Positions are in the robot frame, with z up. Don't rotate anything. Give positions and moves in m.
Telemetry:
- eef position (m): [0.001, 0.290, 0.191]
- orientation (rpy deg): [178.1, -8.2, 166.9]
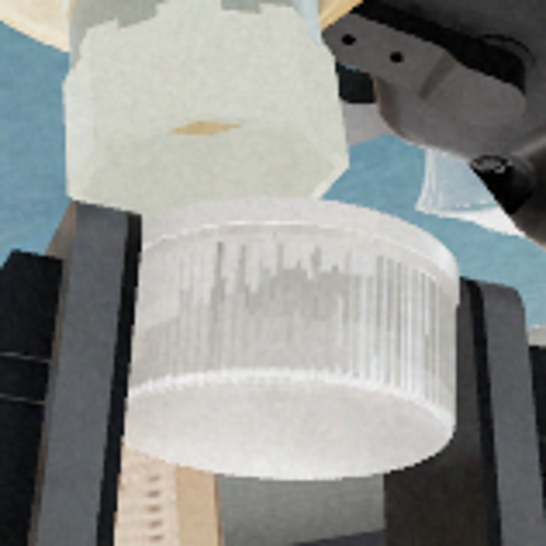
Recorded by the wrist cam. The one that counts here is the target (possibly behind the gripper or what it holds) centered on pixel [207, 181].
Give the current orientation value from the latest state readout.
[178.1, -8.2, 166.9]
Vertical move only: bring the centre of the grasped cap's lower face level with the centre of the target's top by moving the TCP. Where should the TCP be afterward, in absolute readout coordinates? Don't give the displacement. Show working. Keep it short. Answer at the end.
Now at [0.001, 0.290, 0.191]
Move by [0.000, 0.000, -0.012]
x: 0.001 + 0.000 = 0.001
y: 0.290 + 0.000 = 0.290
z: 0.191 - 0.012 = 0.179
Final answer: [0.001, 0.290, 0.179]
